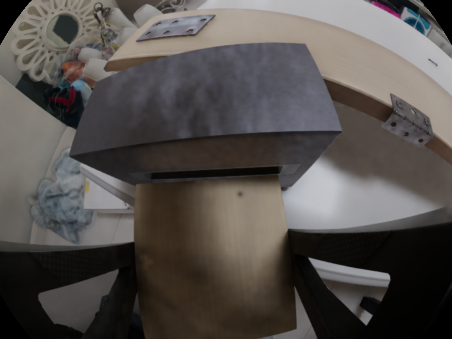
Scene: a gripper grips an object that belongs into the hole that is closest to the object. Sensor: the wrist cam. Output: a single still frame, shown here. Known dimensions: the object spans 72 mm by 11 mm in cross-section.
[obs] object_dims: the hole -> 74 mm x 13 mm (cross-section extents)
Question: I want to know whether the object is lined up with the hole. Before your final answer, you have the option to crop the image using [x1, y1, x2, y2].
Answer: [60, 79, 320, 339]
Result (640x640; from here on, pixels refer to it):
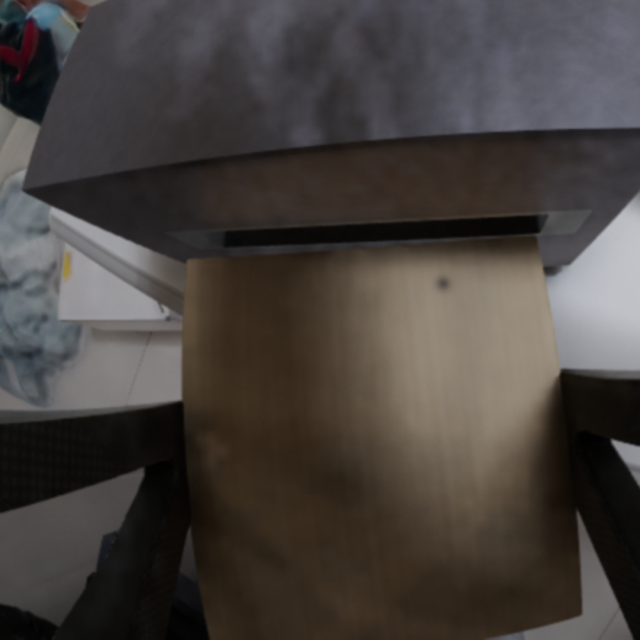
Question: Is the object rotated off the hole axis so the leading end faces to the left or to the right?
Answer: left
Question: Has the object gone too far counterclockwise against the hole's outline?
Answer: No
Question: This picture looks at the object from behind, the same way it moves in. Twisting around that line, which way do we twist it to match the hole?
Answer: Counterclockwise.
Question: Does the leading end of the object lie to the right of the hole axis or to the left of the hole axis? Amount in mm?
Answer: left, 0.4 mm
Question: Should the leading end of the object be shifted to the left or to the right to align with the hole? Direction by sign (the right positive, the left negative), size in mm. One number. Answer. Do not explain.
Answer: 0.4
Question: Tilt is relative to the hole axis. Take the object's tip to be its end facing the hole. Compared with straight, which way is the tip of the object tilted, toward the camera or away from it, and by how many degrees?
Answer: Away from the camera, 6°
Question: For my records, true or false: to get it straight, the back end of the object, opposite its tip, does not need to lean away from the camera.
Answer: False
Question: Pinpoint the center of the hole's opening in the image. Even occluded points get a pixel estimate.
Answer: (362, 233)
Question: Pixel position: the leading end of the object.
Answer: (360, 256)
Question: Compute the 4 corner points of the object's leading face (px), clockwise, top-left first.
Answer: (185, 258), (537, 234), (522, 252), (205, 274)
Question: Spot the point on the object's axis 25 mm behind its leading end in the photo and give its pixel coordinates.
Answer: (368, 380)
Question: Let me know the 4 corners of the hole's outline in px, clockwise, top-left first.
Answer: (194, 232), (549, 214), (539, 233), (224, 247)
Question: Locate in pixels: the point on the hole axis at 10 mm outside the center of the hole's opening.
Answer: (361, 281)
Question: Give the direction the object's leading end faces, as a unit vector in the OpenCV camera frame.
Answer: [-0.09, -0.91, 0.40]
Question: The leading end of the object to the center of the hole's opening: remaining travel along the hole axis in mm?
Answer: 4.7 mm
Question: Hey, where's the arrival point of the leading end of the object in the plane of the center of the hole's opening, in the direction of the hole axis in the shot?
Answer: (360, 234)
